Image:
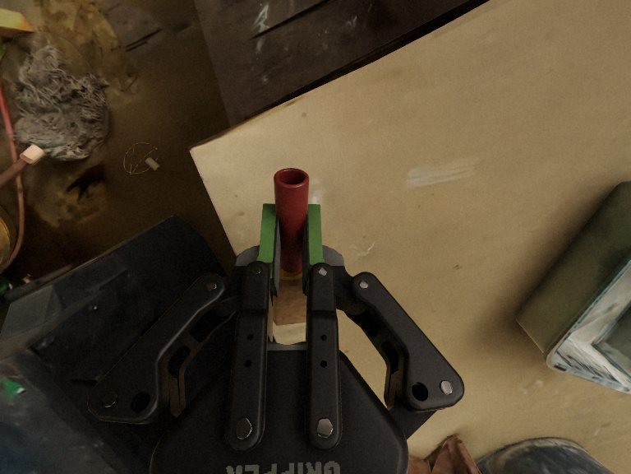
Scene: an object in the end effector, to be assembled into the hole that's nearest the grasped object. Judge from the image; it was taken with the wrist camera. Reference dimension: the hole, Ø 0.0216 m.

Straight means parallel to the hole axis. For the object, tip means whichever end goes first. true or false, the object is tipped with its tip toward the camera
false
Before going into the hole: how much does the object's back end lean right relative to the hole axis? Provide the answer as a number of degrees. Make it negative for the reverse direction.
-1
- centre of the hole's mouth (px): (289, 264)
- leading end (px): (291, 262)
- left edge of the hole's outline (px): (273, 264)
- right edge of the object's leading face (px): (305, 262)
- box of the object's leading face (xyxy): [278, 252, 305, 273]
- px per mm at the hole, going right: 1.5
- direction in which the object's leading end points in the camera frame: [-0.06, 0.71, 0.70]
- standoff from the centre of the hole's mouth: 2.0 mm
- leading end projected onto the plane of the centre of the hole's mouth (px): (291, 264)
